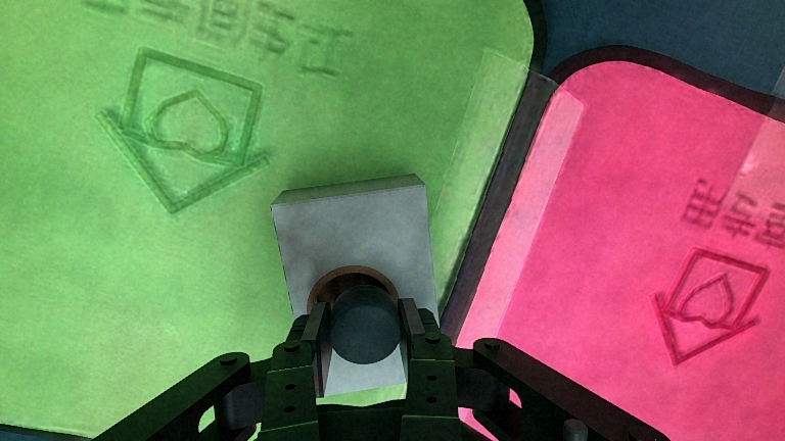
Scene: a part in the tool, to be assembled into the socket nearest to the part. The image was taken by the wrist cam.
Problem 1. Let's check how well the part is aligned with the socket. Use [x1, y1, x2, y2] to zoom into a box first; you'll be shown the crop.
[270, 200, 460, 390]
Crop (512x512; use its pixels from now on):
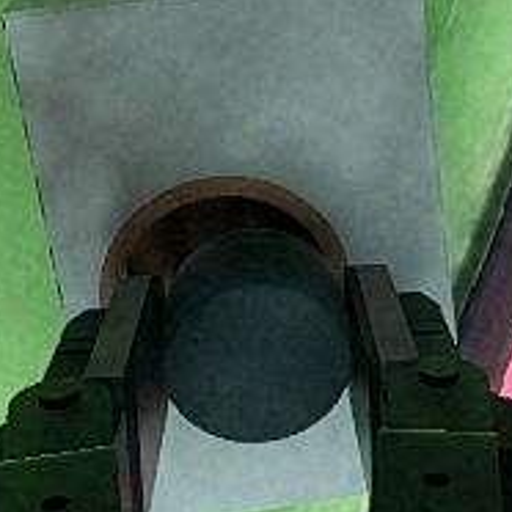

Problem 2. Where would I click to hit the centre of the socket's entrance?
[226, 293]

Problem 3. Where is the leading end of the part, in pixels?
[255, 304]

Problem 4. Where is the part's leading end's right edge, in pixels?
[343, 300]

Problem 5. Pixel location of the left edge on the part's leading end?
[165, 308]

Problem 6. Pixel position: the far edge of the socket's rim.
[229, 386]

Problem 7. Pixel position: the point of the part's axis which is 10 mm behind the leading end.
[256, 339]

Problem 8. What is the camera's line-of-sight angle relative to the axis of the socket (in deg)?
27

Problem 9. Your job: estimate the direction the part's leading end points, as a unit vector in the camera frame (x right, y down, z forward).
[-0.09, -0.34, 0.94]

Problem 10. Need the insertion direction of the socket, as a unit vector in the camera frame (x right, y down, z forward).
[-0.09, -0.26, 0.96]

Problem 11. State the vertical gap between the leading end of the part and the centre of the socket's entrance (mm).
3.5

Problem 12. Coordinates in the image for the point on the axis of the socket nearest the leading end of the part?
[226, 303]

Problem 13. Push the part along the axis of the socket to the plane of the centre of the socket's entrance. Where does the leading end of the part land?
[254, 294]

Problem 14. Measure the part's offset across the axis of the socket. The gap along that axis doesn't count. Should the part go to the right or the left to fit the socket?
It should go to the left.

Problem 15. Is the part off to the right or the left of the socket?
It's off to the right.
